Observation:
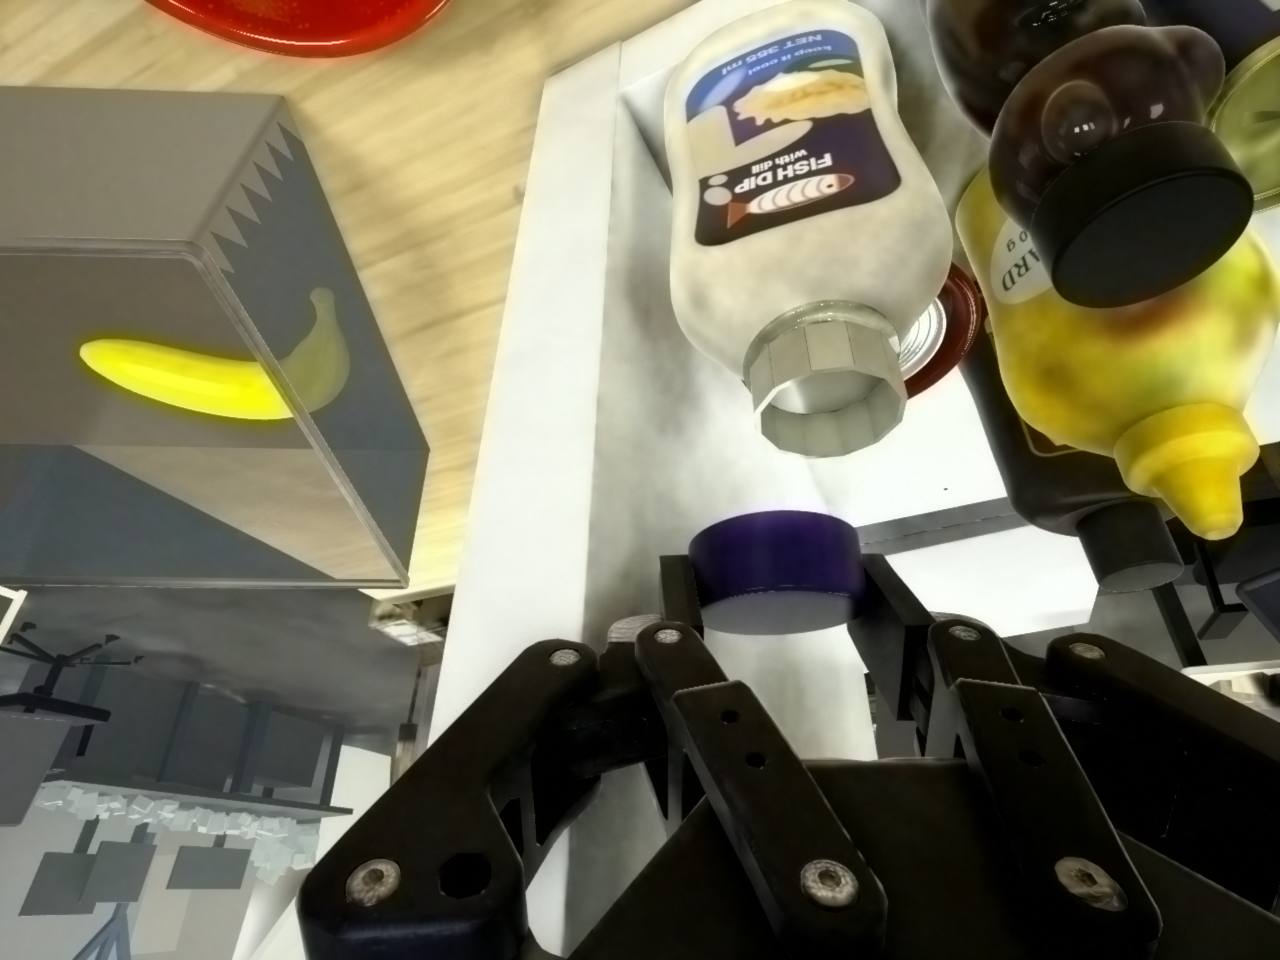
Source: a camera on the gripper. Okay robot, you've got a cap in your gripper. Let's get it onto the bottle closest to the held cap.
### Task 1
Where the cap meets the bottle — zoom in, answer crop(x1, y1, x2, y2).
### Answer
crop(460, 330, 920, 790)
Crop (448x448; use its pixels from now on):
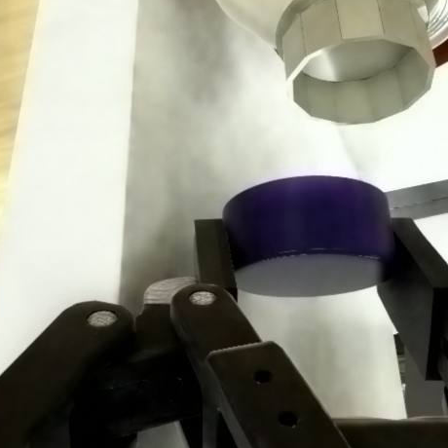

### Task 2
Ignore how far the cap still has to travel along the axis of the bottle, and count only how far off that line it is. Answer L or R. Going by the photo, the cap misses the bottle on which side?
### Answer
L

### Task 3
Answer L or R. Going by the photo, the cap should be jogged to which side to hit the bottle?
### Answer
R

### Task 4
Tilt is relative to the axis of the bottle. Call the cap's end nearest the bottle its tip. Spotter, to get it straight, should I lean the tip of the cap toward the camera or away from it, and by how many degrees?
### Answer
Away from the camera, 7°

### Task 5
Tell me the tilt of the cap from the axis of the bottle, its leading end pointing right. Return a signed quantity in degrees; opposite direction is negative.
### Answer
+1

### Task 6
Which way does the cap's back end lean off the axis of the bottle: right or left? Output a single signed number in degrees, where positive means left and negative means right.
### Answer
+1

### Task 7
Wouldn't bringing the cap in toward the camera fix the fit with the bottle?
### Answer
Yes

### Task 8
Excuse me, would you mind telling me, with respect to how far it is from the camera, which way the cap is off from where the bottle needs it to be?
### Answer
Too far from the camera
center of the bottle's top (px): (359, 84)
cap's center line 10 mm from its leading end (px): (306, 246)
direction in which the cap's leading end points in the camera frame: [-0.01, -0.90, 0.44]
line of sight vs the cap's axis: 70 deg
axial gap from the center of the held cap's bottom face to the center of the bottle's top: 26.6 mm
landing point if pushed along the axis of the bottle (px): (292, 119)
